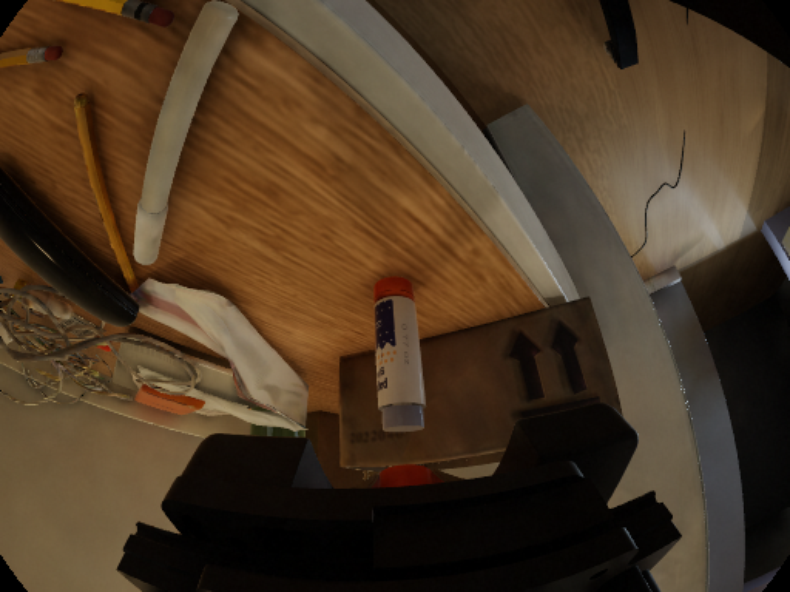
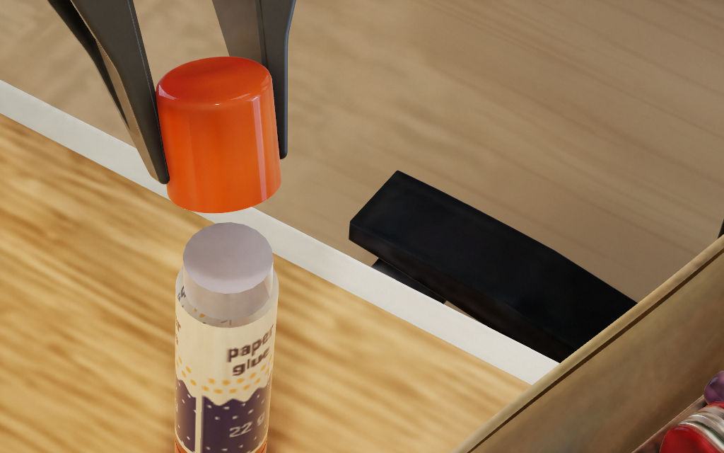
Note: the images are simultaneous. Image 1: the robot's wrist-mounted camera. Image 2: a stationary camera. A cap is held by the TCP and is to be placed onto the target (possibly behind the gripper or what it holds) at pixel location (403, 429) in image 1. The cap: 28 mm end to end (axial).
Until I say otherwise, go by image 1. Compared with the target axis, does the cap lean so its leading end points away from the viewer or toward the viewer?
Away
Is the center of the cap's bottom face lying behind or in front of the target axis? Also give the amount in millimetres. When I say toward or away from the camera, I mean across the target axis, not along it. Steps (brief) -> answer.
Image 1: leading end at (405, 475), target at (403, 429)
Image 2: leading end at (224, 185), target at (228, 257)
Let g be the gap along the axis, d the offset away from image 1's camera, and s the offset to the right in image 1
s ≈ -0.3 mm
In image 1 it looks 24.2 mm out along the axis: 0.99 g + 0.15 d = 24.2
In image 2 it looks 16.7 mm out along the axis: 0.61 g - 0.75 d + 0.25 s = 16.7
Solving: g = 24.8 mm, d = -2.2 mm
So: 2.2 mm in front
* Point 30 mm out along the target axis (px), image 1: (406, 485)
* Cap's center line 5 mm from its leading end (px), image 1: (406, 484)
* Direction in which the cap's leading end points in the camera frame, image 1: [-0.04, -0.57, 0.82]
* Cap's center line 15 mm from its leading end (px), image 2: (217, 128)
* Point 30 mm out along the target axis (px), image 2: (228, 177)
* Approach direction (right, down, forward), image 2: [-0.06, 0.62, 0.78]
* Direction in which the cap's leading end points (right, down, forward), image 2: [0.08, 0.87, 0.49]
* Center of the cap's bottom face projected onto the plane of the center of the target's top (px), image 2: (224, 251)
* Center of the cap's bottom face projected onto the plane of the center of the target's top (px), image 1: (403, 428)
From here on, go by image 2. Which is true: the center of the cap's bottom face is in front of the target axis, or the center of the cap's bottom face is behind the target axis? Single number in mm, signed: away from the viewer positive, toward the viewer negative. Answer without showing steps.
1.9
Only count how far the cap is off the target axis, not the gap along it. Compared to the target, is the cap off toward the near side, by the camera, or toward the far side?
Toward the far side, 1.9 mm.
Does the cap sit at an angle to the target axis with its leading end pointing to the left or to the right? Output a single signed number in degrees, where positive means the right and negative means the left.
7
